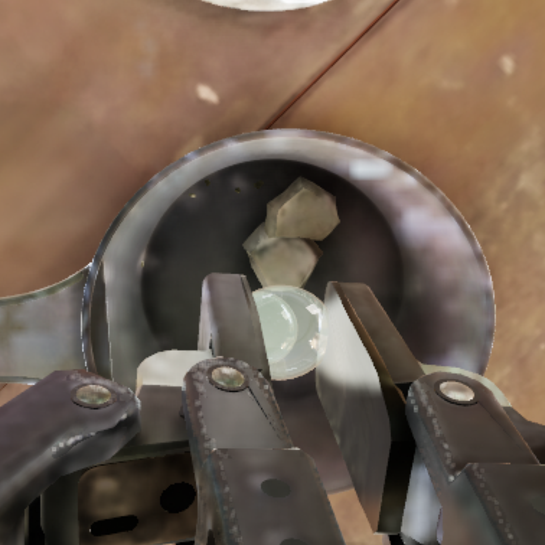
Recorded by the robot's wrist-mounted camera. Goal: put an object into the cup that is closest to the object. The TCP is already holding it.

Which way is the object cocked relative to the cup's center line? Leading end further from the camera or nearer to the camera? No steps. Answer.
nearer

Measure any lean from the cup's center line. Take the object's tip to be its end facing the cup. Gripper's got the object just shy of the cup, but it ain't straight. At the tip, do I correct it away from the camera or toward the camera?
Away

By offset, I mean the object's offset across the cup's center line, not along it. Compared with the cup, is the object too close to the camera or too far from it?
Too close

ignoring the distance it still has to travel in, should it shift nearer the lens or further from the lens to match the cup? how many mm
further from the lens, 10.3 mm

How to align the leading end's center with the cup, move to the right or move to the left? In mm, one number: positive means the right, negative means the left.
+1.4

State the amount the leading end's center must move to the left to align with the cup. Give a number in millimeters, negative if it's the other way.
-1.4

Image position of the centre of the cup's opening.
[285, 325]

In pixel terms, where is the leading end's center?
[277, 321]

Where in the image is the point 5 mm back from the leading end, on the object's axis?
[280, 338]

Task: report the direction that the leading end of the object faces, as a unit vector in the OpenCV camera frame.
[0.04, -0.44, 0.90]

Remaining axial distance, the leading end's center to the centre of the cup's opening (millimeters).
30.8 mm

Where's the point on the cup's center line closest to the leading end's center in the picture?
[297, 372]

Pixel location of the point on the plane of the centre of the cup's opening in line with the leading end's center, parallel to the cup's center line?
[267, 282]
